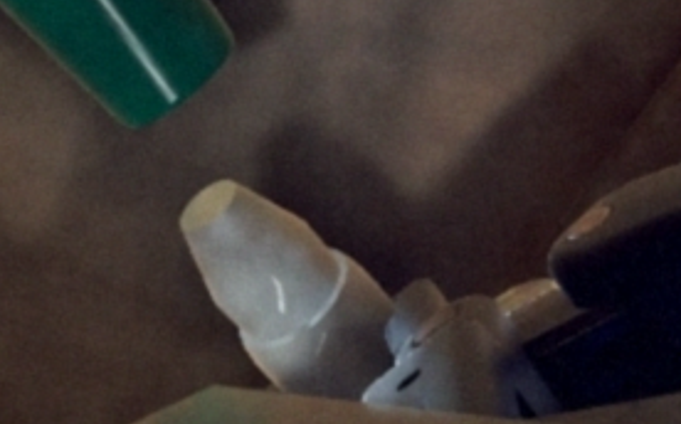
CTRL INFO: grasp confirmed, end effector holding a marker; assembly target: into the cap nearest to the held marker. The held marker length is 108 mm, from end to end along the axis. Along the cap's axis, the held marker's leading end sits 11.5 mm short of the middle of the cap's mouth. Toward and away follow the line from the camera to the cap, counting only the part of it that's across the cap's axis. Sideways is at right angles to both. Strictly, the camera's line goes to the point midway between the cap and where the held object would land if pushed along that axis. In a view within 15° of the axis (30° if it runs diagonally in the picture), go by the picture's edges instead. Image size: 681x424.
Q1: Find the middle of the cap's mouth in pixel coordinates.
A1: (179, 81)
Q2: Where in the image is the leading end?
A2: (207, 205)
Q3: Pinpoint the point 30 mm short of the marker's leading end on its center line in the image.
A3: (353, 363)
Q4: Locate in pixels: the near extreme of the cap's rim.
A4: (191, 93)
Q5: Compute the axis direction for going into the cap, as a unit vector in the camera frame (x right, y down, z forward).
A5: [-0.54, -0.67, -0.50]
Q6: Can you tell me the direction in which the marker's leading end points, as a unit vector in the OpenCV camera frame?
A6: [-0.52, -0.63, -0.58]
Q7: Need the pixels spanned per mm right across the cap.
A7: 8.8
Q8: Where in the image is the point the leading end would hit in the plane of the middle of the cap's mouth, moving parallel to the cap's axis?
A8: (140, 129)
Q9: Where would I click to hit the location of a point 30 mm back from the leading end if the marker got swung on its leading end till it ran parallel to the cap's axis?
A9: (358, 374)
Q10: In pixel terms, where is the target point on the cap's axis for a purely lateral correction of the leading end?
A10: (242, 155)
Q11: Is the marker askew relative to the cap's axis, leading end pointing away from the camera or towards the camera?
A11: Towards
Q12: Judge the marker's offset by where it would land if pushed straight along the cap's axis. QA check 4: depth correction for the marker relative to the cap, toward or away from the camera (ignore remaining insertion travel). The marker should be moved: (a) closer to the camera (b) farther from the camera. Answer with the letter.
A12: b
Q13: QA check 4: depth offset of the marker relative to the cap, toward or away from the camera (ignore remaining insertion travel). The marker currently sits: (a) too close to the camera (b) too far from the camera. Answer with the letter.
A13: a
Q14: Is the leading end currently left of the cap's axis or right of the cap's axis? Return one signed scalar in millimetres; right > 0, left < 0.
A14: -6.8
